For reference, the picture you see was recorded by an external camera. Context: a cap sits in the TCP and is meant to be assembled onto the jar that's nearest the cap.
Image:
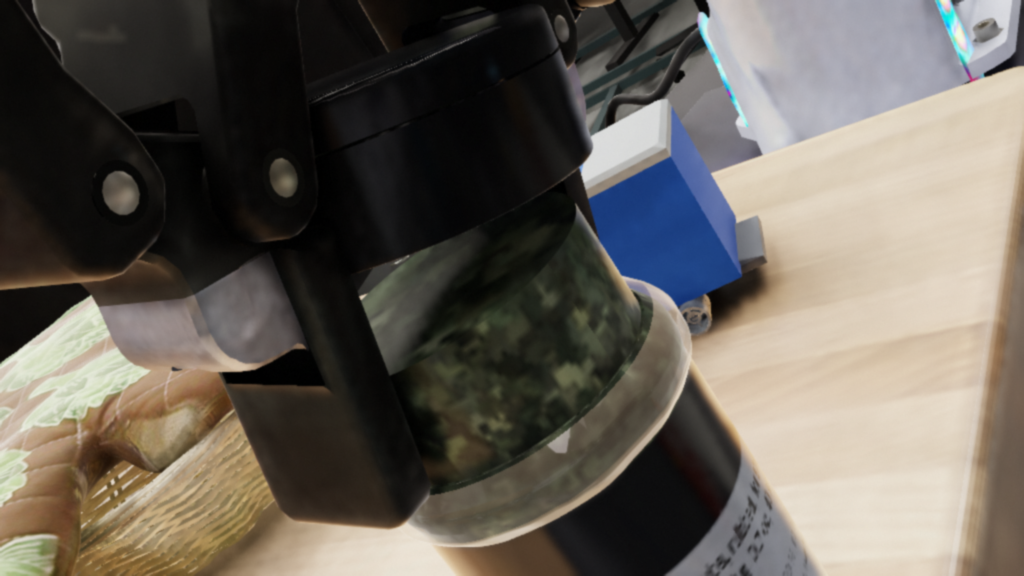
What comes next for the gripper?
Tilt the cap's upper end 13° left and 3° towards the camera, pivoting on its lower end. Shift the cap 2.8 mm left and 2.3 mm towards the camera. Then push it straight on.
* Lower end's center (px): (417, 210)
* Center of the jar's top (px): (443, 283)
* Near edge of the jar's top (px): (473, 328)
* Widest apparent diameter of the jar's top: 311 px
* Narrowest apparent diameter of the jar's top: 94 px
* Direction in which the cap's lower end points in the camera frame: [0.35, 0.90, 0.28]
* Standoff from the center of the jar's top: 9.8 mm
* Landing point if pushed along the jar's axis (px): (457, 267)
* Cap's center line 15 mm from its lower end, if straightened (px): (351, 116)
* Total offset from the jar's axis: 3.6 mm
